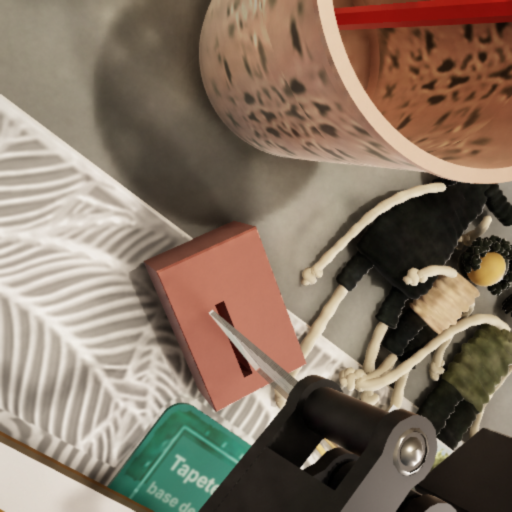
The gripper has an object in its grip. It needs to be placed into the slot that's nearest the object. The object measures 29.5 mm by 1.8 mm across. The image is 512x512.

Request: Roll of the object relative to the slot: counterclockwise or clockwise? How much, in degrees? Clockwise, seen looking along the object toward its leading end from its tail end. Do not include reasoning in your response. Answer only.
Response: 16° counterclockwise

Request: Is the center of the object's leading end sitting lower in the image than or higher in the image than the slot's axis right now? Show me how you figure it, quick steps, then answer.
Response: Leading end at (232, 338), slot at (234, 339)
Gap along the axis ≈ 2.7 mm
Pushed straight in, it lands at (230, 336)
Its miss has a component of 3.4 px up in the image
Scale that way ≈ 2.59 px/mm
Offset = 3.4 / 2.59 = 1.3 mm
Answer: Higher

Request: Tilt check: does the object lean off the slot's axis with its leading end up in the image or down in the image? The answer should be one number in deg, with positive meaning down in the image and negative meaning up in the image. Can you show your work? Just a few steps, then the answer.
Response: Leading end at (232, 338)
50 mm back along its center line: (282, 383)
If it were straight, that would be at (286, 382)
The difference has a component of 0.4 px down in the image
At about 3.25 px/mm, that's 0.4 / 3.25 = 0.1 mm
Its tail end leans asin(0.1 / 50) = 0° that way
Answer: 0

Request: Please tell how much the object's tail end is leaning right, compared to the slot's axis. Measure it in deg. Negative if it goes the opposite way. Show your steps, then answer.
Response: Leading end at (232, 338)
50 mm back along its center line: (282, 383)
If it were straight, that would be at (286, 382)
The difference has a component of 4.0 px left
At about 3.15 px/mm, that's 4.0 / 3.15 = 1.3 mm
Its tail end leans asin(1.3 / 50) = 1° that way, so its leading end points right
Answer: -1
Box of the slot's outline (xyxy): [215, 300, 252, 377]
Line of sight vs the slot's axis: 24°
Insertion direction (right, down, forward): [-0.35, -0.14, 0.93]
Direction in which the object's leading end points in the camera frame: [-0.33, -0.14, 0.93]
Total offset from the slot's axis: 2.0 mm
